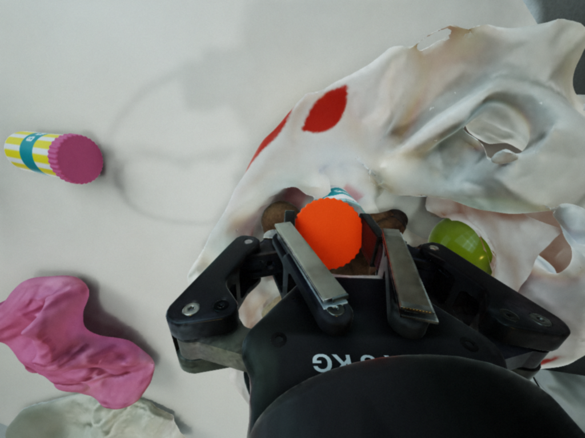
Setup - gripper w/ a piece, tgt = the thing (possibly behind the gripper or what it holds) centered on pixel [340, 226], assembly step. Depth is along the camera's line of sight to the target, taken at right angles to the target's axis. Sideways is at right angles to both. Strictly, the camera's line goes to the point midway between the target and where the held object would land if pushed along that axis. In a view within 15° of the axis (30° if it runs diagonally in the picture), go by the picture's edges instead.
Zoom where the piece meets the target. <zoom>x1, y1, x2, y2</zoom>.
<zoom>250, 150, 390, 290</zoom>
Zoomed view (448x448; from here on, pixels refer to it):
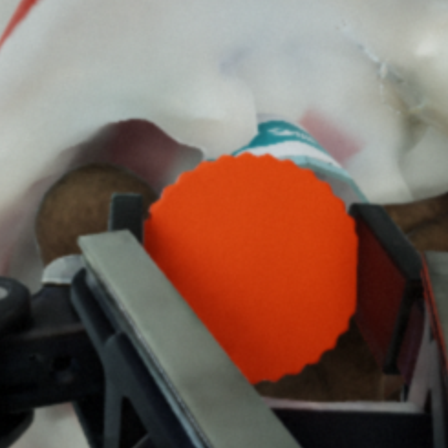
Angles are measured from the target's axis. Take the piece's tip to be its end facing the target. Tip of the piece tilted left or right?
Left
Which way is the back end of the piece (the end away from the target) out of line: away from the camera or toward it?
Toward it
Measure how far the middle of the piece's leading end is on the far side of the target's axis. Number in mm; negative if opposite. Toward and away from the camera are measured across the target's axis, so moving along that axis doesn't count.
-10.5
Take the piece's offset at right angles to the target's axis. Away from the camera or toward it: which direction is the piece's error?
Toward the camera.
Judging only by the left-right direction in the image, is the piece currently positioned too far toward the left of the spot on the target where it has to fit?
Yes
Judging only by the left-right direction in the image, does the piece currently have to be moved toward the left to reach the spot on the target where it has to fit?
No
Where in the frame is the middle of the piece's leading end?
(244, 266)
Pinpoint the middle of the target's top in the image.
(290, 244)
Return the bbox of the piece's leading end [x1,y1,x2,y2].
[133, 156, 354, 377]
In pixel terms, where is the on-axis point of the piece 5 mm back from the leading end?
(248, 267)
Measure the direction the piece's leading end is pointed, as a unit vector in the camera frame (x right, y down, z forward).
[-0.03, 0.02, 1.00]
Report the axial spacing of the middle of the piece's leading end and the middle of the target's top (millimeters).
20.4 mm
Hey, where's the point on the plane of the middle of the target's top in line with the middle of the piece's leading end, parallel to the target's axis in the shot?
(233, 226)
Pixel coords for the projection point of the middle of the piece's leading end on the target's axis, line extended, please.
(307, 286)
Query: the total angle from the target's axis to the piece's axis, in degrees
28 degrees
